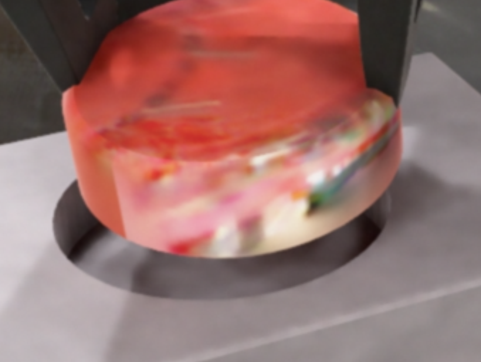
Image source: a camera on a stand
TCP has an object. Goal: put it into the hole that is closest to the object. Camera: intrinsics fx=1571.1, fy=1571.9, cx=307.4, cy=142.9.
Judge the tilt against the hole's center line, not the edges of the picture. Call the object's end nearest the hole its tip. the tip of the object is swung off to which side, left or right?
right

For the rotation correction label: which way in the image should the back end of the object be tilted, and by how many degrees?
Right, 3°

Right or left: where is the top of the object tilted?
left

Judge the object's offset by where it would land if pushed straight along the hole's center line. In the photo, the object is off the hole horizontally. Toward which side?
The right side

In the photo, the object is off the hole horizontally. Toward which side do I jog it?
The left side

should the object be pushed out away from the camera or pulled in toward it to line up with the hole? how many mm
pulled in toward the camera, 3 mm

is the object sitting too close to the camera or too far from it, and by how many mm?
too far from the camera, 3 mm

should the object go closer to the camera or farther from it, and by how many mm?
closer to the camera, 3 mm

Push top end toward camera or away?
away

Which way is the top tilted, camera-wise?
Toward the camera.
